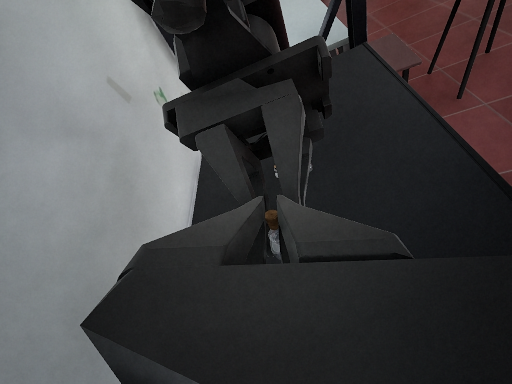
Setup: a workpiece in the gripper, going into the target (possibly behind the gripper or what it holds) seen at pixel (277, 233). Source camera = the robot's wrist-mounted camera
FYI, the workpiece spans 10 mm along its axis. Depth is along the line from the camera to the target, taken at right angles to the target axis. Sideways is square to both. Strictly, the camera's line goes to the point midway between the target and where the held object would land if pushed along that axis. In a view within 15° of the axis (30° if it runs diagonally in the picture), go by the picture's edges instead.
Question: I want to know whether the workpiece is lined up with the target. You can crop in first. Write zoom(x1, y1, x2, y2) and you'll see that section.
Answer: zoom(210, 180, 310, 280)
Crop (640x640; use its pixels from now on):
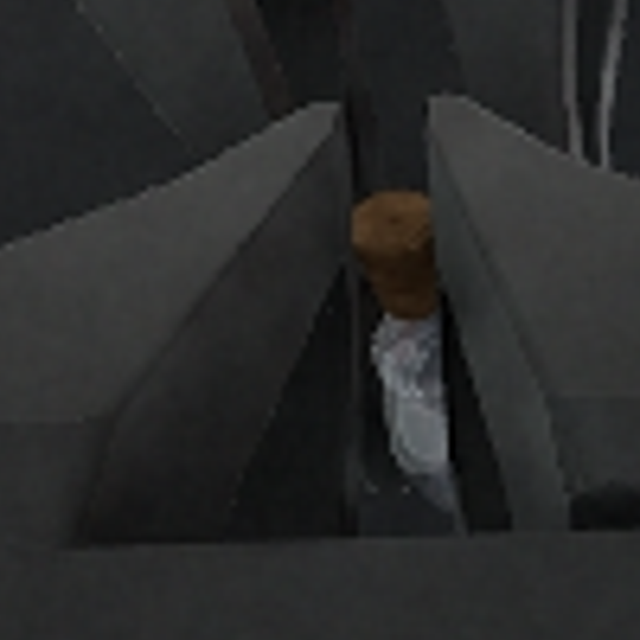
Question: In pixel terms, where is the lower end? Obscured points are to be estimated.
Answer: [417, 303]
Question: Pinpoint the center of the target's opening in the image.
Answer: [430, 339]
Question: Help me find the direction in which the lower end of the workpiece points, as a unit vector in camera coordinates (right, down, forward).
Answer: [0.28, 0.76, 0.58]
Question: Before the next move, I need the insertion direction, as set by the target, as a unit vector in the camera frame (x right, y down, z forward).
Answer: [0.38, 0.58, 0.72]
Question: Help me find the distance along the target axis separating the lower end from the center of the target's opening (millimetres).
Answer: 1.1 mm
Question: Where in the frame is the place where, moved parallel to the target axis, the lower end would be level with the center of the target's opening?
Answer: [421, 309]
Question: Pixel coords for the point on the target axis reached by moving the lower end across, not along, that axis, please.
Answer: [426, 333]
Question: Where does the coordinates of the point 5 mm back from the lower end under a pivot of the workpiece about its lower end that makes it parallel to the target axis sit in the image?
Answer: [397, 274]
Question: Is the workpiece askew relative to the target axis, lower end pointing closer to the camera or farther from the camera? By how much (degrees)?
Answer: closer, 10°
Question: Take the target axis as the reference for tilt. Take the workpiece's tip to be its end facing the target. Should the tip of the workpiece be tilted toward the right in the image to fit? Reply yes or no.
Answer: yes
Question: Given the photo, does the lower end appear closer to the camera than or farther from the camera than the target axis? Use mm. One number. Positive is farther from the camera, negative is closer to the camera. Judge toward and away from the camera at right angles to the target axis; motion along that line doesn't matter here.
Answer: 2.9
